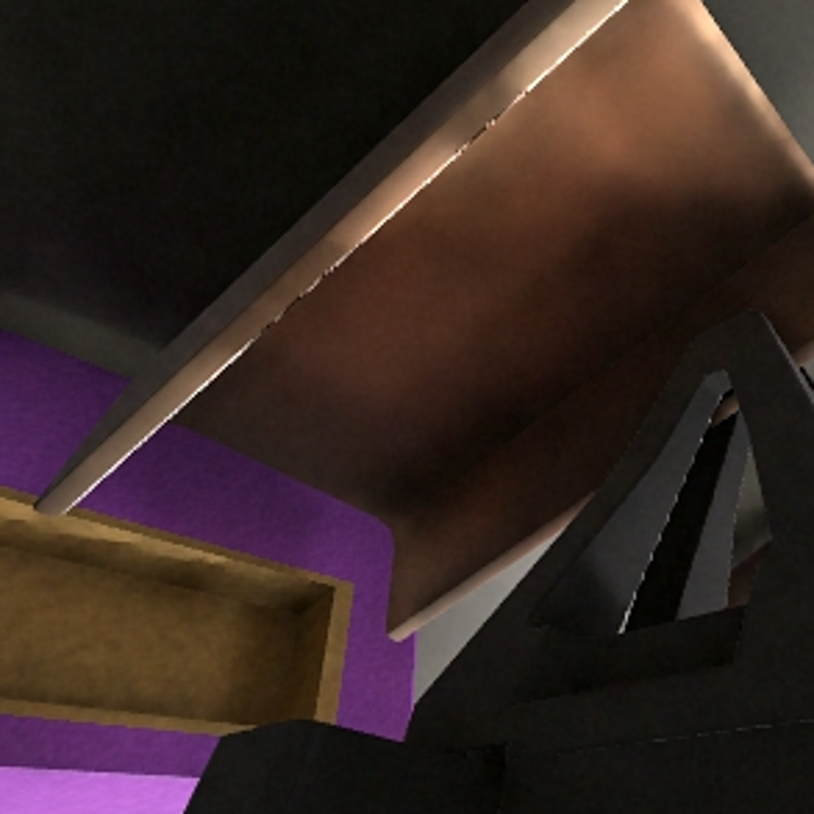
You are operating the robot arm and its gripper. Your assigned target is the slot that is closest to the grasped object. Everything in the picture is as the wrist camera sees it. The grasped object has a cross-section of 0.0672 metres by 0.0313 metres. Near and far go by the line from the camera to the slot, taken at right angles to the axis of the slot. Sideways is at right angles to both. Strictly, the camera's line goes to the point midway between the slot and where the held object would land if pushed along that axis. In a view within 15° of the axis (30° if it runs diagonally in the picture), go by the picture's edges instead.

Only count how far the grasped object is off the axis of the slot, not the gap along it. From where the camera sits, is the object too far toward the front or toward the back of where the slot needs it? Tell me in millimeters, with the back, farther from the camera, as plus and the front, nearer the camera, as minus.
+17.1 mm
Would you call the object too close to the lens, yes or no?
No
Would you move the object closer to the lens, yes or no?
Yes
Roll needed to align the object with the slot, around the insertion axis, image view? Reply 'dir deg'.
ccw 6
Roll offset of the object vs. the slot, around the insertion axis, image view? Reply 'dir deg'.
cw 6
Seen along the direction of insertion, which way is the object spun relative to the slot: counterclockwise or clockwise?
It's spun clockwise.
